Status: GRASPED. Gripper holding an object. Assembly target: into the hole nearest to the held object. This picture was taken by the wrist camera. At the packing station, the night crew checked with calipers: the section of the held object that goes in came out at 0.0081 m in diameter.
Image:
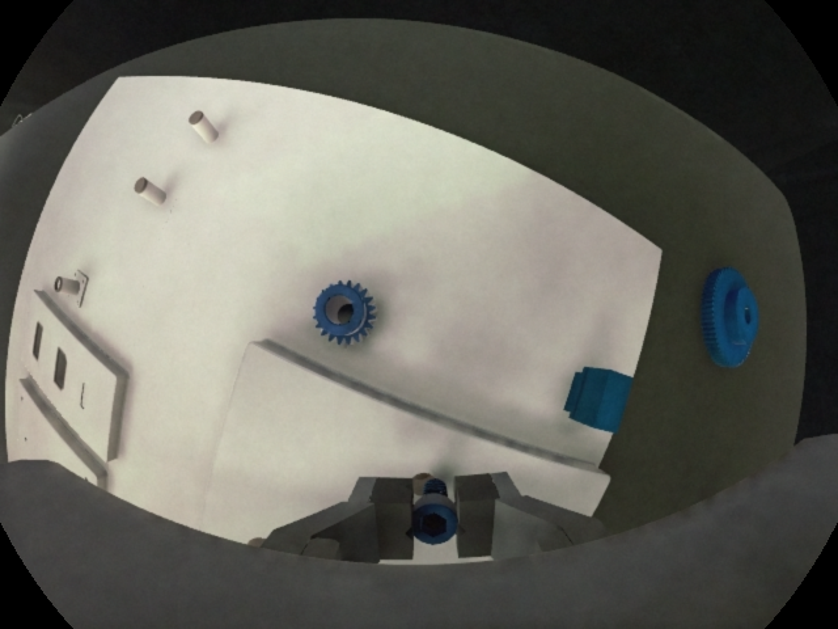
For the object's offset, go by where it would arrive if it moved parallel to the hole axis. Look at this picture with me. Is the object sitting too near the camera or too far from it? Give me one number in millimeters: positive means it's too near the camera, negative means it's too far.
-1 mm
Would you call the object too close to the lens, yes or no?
No
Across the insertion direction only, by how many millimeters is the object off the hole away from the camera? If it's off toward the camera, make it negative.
+1 mm
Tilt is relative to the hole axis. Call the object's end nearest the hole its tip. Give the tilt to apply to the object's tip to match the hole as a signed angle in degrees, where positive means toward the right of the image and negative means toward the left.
-6°
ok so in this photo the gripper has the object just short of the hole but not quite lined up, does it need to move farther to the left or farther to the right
farther to the left
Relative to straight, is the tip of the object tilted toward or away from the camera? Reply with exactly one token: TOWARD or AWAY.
AWAY
